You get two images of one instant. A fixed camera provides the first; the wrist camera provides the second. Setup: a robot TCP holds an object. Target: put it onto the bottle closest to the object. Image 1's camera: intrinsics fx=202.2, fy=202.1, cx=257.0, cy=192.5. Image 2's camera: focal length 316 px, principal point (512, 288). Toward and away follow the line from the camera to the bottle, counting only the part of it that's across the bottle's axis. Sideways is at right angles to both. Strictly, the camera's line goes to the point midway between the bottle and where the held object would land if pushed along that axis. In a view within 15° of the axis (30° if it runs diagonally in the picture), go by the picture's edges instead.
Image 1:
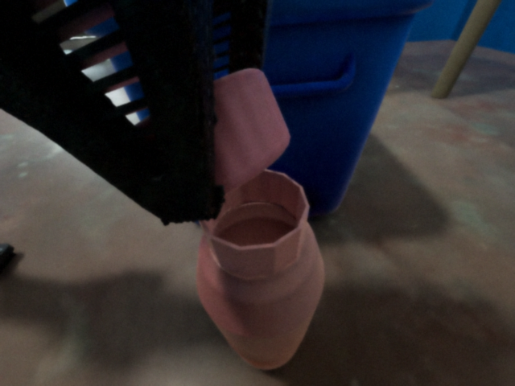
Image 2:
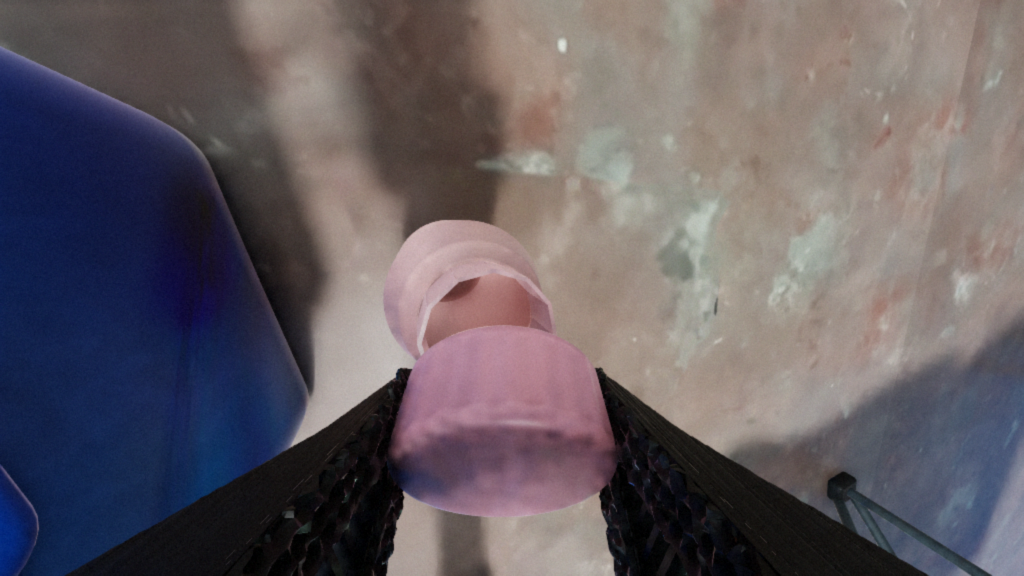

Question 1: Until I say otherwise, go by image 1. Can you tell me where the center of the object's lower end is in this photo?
(227, 171)
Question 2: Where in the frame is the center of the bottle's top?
(252, 201)
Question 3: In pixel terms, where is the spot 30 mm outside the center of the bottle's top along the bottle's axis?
(245, 138)
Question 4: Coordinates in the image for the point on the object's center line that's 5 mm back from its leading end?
(221, 160)
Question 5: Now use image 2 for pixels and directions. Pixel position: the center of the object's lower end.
(504, 385)
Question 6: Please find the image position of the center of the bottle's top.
(491, 339)
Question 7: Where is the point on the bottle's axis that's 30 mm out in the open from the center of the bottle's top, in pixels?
(518, 382)
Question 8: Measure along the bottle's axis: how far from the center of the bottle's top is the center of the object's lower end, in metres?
0.0158 m
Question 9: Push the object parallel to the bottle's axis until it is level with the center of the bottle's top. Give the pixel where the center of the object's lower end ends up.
(492, 362)
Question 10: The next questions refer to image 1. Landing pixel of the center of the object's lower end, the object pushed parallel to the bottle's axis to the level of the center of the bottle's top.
(233, 200)
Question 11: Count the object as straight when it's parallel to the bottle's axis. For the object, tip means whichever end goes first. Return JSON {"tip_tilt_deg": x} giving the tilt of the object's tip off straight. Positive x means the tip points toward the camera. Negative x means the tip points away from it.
{"tip_tilt_deg": 22}
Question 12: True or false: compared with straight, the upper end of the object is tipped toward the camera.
False
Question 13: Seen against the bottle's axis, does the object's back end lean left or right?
left
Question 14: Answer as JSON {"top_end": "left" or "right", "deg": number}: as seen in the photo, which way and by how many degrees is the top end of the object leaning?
{"top_end": "left", "deg": 20}
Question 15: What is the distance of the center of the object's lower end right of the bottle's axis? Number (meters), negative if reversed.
-0.0081
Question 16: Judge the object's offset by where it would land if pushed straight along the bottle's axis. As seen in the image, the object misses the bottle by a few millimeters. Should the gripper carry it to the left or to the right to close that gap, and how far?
To the right, 8.1 mm
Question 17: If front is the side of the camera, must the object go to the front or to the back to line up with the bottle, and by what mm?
To the front, 2.4 mm.
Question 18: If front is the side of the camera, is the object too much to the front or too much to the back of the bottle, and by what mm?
Too much to the back, 2.4 mm.
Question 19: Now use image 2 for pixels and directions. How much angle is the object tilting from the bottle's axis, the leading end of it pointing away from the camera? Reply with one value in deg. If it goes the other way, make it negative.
-18
